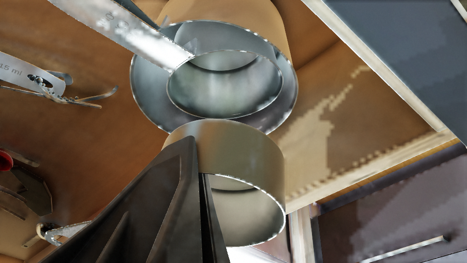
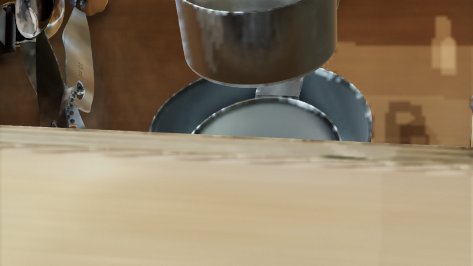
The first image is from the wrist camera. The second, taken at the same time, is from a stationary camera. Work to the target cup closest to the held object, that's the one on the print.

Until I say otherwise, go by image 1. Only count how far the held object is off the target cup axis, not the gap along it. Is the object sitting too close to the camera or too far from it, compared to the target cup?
Too far
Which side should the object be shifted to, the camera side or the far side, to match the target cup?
The camera side, 1.6 mm.
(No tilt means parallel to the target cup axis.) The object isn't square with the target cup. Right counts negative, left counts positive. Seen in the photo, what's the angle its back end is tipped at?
5°
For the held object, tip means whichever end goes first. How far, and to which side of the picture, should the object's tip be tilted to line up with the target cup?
5° to the left
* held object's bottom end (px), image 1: (223, 157)
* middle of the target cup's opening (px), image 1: (214, 91)
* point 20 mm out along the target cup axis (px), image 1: (212, 120)
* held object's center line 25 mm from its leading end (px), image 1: (215, 205)
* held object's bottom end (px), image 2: (259, 51)
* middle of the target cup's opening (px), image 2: (263, 130)
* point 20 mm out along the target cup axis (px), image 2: (259, 87)
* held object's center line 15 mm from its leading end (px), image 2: (256, 13)
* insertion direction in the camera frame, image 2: [0.08, 0.78, 0.62]
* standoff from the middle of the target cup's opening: 40.0 mm
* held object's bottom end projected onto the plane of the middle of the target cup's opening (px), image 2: (267, 140)
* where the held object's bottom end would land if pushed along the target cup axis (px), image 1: (226, 94)
